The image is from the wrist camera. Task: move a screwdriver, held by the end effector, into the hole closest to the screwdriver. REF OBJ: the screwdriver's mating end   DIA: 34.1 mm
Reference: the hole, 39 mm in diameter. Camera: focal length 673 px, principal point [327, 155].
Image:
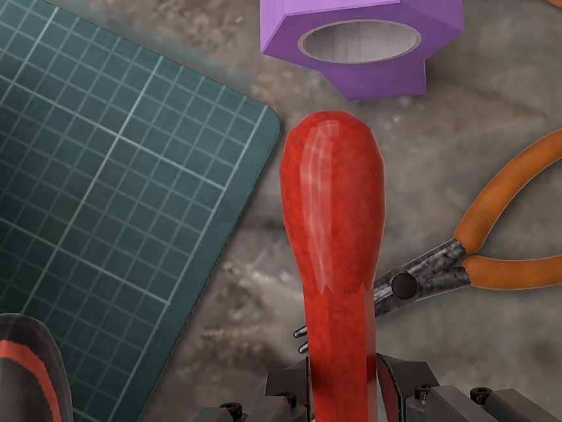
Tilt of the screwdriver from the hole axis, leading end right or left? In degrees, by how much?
Left, 1°
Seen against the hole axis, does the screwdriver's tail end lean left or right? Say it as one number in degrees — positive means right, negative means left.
1
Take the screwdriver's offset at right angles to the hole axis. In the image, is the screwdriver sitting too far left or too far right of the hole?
Left
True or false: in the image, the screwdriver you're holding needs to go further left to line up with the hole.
False
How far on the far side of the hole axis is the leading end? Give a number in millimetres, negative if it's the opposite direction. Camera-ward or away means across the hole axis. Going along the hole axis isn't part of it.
-4
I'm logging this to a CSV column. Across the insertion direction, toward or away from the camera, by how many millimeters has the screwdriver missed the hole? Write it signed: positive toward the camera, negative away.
4
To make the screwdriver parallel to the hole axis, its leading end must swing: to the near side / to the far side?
Far side
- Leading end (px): [328, 113]
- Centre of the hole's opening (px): [359, 43]
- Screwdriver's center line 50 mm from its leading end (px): [337, 264]
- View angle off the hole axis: 70°
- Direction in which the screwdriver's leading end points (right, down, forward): [-0.06, -1.00, 0.05]
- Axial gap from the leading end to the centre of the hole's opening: 26 mm
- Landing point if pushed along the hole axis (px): [325, 40]
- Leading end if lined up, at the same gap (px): [362, 115]
